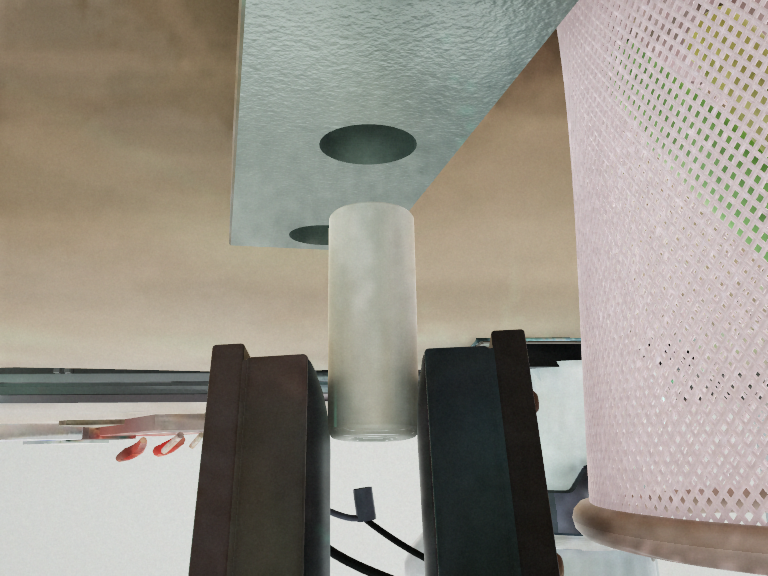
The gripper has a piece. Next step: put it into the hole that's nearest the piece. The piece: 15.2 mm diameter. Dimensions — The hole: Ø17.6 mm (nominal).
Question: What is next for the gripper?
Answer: Tilt the piece's rear end 5.1 degrees farther from the camera, pivoting on its leading end. Shift the piece 2 mm closer to the camera. Then slide it straight in.
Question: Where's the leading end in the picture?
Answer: (371, 218)
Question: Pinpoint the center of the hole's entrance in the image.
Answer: (368, 145)
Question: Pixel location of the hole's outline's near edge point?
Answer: (367, 124)
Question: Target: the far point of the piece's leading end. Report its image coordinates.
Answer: (371, 234)
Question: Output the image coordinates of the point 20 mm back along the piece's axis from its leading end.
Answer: (372, 326)
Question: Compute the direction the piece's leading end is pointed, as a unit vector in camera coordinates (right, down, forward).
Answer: [-0.02, -0.95, 0.30]
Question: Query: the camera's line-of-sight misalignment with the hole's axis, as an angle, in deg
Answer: 66.1
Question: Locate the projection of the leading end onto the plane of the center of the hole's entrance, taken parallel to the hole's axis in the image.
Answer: (370, 149)
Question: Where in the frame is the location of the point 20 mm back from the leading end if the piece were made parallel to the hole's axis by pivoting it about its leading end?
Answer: (372, 328)
